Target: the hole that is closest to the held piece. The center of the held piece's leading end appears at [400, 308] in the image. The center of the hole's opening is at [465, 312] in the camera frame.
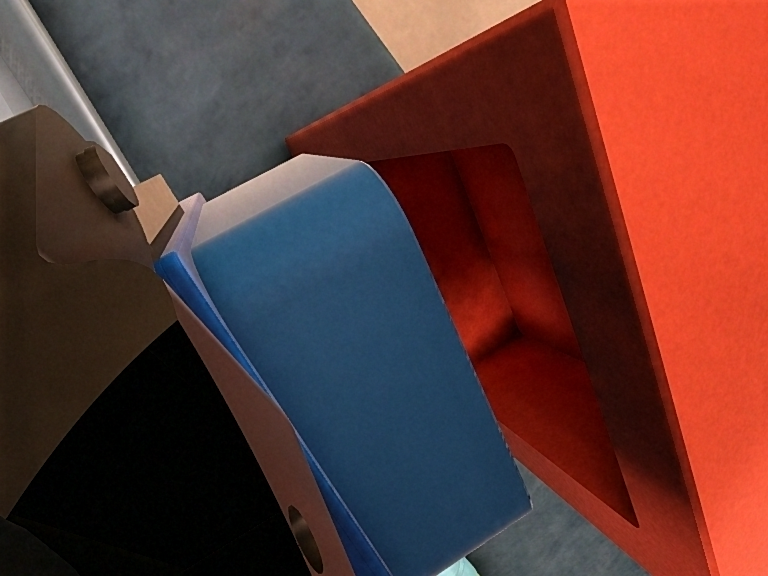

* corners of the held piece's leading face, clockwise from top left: [297, 152], [383, 161], [547, 532], [406, 365]
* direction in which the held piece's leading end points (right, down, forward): [0.86, -0.49, 0.14]
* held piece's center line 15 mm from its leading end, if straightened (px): [328, 351]
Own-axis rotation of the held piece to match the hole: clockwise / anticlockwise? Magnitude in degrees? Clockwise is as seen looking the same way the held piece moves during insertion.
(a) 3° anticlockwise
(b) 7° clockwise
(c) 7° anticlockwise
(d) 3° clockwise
a
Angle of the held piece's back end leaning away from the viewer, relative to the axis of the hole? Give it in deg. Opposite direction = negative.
4
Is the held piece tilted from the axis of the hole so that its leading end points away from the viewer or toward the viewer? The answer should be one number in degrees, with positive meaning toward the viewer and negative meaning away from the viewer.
4
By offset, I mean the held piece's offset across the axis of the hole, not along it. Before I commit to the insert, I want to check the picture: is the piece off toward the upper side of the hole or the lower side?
It's off toward the upper side in the picture.
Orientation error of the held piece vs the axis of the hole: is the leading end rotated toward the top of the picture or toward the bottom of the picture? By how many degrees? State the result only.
1° down
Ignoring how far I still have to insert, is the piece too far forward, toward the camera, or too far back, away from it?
It's too far forward.
